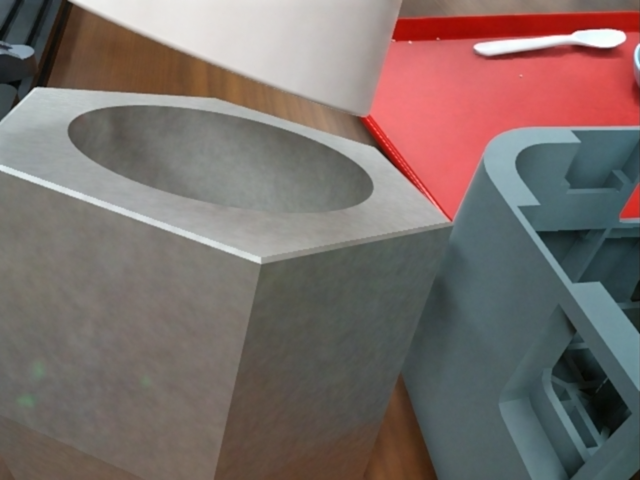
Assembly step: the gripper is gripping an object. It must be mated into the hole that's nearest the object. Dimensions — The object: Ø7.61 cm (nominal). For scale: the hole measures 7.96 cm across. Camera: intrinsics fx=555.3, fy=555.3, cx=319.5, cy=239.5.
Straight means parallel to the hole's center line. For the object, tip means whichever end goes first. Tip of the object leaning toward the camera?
Yes

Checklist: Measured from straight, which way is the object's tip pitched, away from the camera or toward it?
The tip is pitched 4.9° toward the camera.
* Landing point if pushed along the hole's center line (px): x=209, y=149

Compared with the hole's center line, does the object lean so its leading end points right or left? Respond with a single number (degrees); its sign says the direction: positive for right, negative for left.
-8.9

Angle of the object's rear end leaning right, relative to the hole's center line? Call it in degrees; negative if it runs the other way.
+8.9
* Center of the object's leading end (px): x=224, y=57
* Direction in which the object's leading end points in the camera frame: [-0.37, 0.88, 0.28]

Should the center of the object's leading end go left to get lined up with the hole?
No
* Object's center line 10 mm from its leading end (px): x=237, y=16
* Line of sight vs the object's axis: 86.9 degrees
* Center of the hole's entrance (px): x=230, y=149

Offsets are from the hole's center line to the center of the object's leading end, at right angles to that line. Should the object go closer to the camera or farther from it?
Farther
